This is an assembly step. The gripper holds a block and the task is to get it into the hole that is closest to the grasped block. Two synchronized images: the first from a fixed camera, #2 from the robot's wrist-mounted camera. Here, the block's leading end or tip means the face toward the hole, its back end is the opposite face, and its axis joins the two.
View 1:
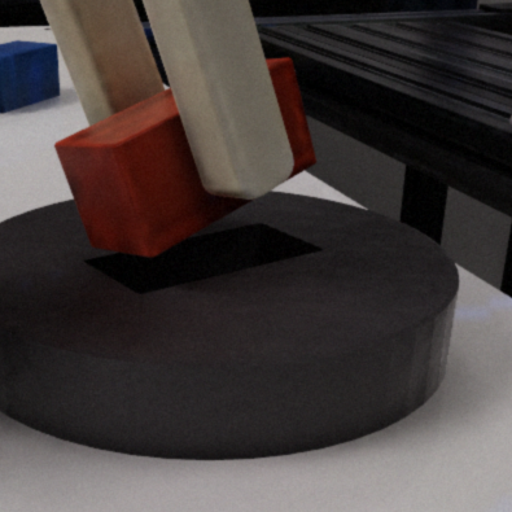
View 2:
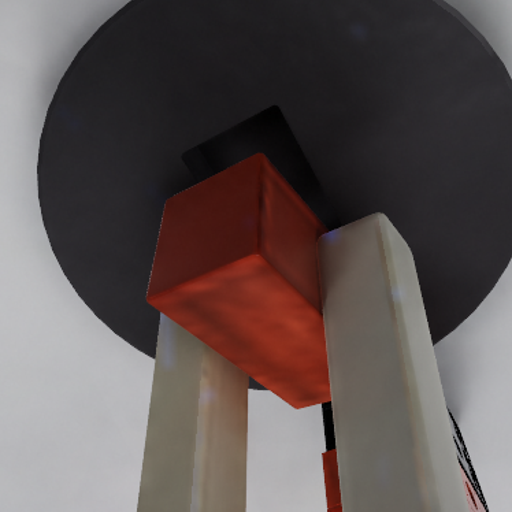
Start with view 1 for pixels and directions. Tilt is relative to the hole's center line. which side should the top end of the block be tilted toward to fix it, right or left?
right

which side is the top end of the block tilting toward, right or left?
left

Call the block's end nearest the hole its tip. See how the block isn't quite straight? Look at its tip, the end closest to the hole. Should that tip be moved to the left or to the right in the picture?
Left
